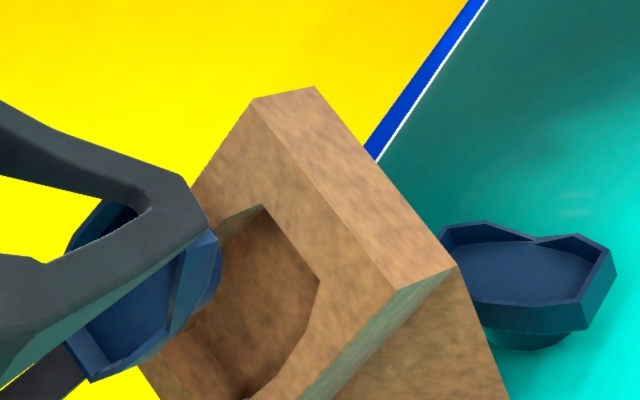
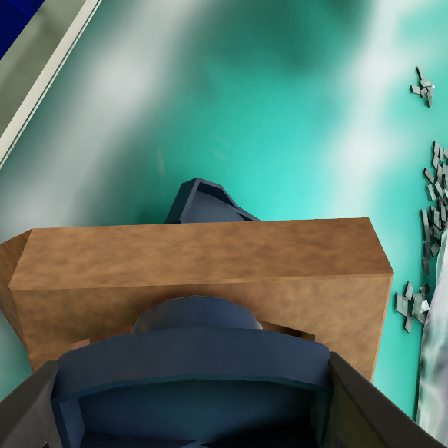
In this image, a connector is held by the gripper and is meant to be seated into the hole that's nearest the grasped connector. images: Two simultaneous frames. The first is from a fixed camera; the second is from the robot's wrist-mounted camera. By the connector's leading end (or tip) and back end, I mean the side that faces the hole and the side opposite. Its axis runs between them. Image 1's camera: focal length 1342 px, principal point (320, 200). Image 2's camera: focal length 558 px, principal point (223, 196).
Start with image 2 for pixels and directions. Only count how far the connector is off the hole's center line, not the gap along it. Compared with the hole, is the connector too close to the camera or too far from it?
Too close
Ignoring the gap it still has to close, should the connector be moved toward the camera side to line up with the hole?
No
